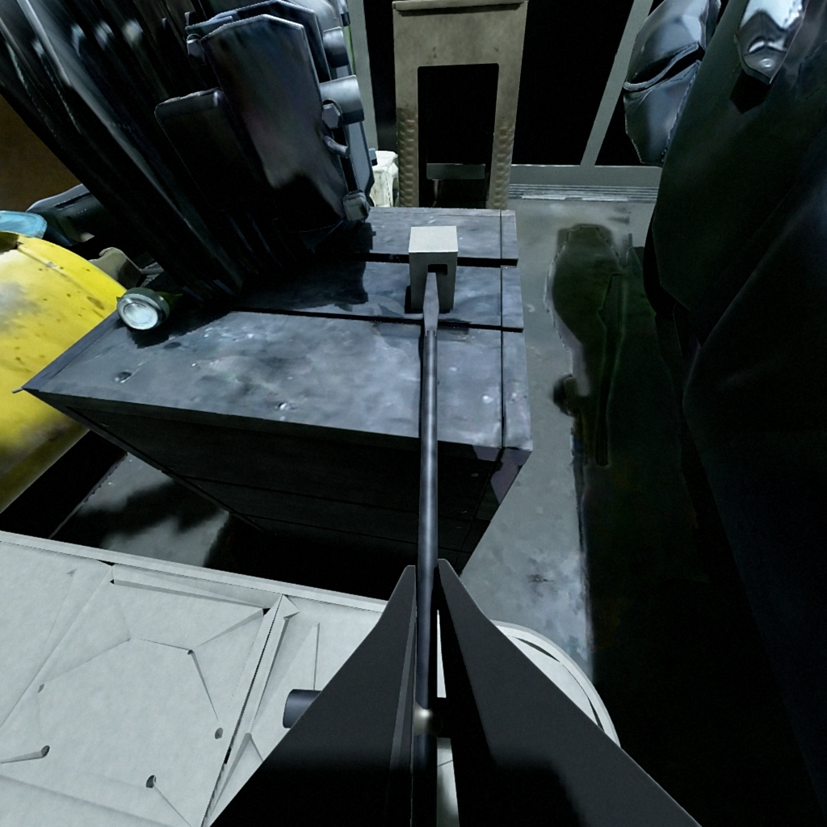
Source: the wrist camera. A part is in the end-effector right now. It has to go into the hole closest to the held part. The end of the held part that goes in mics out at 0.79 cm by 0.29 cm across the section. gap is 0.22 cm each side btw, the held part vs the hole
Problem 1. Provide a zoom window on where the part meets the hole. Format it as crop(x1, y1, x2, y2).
crop(370, 220, 470, 320)
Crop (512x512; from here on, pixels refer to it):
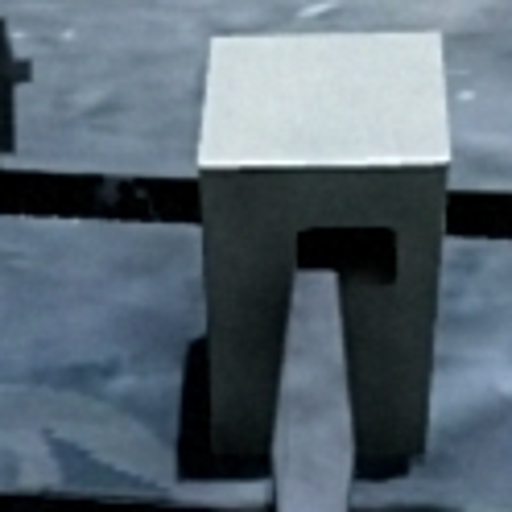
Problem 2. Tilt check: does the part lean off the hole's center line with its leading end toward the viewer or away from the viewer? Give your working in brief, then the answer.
Leading end at (314, 273)
30 mm back along its center line: (312, 458)
If it were straight, that would be at (311, 424)
The difference has a component of 35.7 px away from the viewer
At about 8.22 px/mm, that's 35.7 / 8.22 = 4.3 mm
Its tail end leans asin(4.3 / 30) = 8° that way, so its leading end points toward the viewer
So: Toward
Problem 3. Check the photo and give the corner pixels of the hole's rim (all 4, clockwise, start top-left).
(294, 228), (399, 227), (396, 287), (294, 288)
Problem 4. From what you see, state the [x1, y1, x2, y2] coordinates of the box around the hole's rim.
[294, 227, 399, 288]
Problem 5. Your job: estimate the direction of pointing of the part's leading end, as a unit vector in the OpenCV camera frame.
[0.04, -0.88, 0.46]
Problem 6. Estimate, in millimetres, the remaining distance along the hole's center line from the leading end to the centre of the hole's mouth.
3.3 mm
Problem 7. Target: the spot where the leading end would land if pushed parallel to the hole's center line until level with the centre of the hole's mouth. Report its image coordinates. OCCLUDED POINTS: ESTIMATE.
(315, 258)
